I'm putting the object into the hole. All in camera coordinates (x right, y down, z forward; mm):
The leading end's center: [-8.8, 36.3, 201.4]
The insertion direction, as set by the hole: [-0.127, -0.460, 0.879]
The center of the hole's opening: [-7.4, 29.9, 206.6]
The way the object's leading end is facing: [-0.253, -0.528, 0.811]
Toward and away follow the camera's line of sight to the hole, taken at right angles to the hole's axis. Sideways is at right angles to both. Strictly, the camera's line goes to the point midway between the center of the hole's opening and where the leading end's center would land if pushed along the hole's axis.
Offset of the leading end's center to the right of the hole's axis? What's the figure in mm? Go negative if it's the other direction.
-2.7
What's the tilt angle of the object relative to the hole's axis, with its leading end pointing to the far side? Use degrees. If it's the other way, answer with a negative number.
-6
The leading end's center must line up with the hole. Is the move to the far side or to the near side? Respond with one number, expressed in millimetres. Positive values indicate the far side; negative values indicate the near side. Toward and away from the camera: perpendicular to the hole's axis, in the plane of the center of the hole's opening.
-3.0
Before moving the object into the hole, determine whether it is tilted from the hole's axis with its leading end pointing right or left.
left
